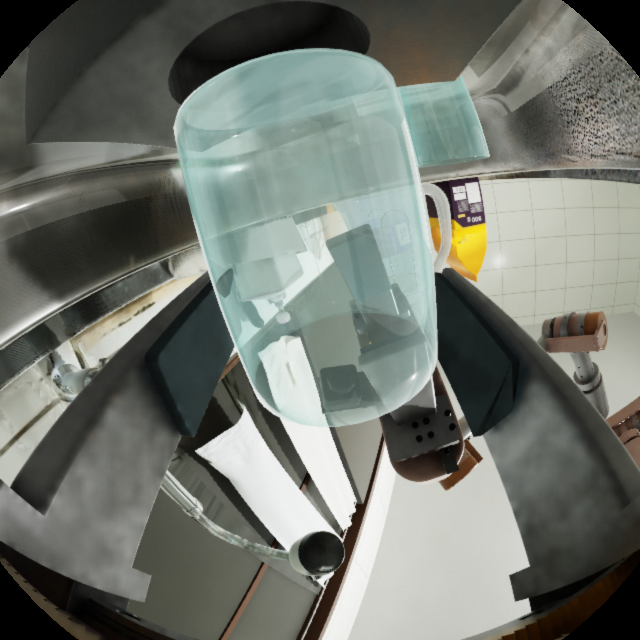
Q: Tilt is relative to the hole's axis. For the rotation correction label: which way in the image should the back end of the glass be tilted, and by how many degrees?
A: Right, 3°
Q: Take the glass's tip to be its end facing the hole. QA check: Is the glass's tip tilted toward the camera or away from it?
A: The tip is tilted 4° toward the camera.
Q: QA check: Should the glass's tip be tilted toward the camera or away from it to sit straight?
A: The tip should be tilted 4° away from the camera.
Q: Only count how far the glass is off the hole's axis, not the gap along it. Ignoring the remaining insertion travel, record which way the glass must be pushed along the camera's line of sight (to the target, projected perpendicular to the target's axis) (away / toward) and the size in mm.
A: Away, 6 mm
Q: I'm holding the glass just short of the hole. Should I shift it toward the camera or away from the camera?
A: I should shift it away from the camera.
